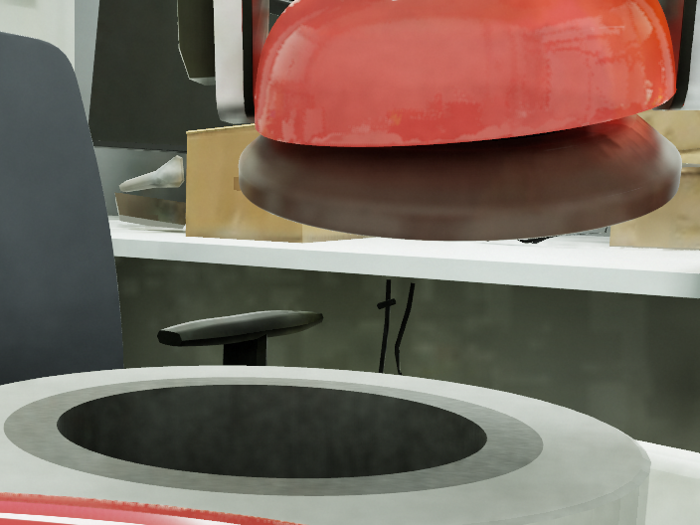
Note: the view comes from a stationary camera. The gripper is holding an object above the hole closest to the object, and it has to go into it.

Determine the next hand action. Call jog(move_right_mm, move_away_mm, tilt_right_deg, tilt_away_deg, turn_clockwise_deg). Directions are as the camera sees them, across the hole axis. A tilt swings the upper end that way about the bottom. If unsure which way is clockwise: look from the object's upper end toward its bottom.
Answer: jog(-29.2, -5.0, 2, 15, 0)
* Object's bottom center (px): [450, 176]
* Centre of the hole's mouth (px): [269, 422]
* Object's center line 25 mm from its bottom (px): [457, 24]
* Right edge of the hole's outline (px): [485, 433]
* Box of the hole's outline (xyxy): [57, 384, 486, 478]
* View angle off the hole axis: 78°
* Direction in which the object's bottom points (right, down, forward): [0.05, 0.91, 0.42]
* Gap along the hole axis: 43 mm
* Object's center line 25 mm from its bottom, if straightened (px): [459, 24]
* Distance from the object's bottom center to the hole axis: 30 mm
